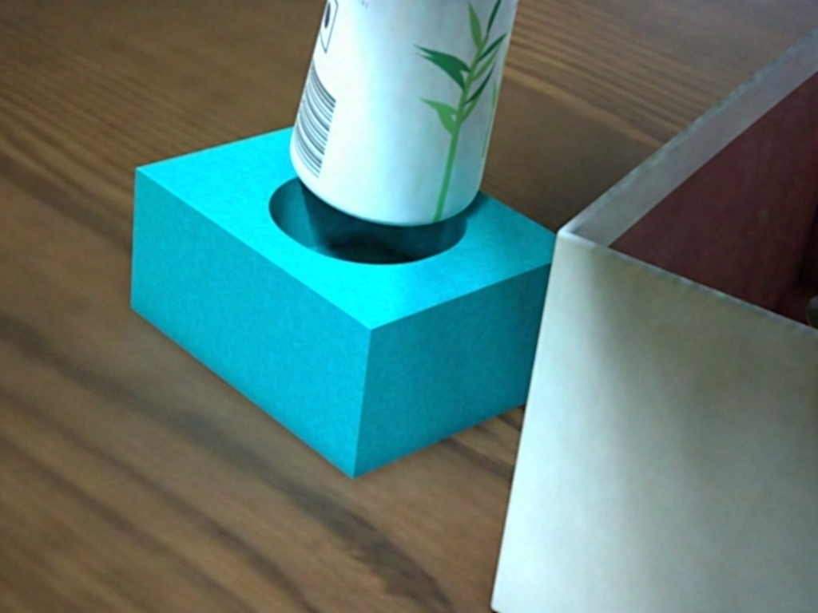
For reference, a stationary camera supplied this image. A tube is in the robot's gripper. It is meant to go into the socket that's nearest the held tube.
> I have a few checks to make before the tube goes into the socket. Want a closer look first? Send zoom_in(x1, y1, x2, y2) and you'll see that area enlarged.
zoom_in(110, 0, 540, 430)
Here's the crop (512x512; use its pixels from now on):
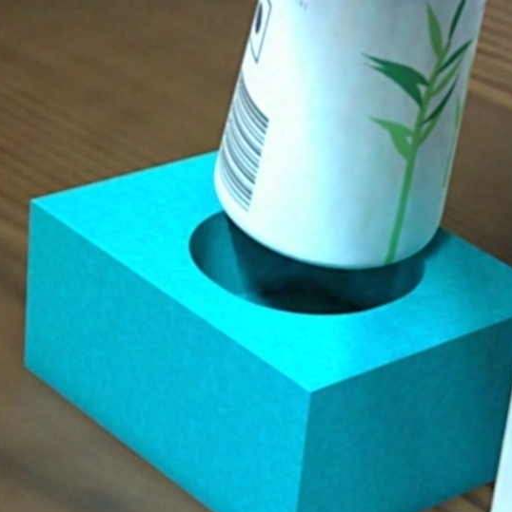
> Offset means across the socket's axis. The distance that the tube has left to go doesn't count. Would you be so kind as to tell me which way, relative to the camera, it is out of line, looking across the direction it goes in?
Away from the camera
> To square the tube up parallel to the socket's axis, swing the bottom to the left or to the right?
Right
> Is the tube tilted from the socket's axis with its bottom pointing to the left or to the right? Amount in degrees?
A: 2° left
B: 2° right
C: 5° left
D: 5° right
C
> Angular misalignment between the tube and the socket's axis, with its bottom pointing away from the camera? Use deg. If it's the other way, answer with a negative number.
10
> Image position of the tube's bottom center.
(327, 199)
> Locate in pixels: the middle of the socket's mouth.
(307, 253)
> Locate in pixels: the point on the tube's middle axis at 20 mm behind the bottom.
(345, 122)
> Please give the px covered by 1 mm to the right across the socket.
4.8
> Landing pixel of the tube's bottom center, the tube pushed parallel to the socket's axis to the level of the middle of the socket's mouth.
(323, 231)
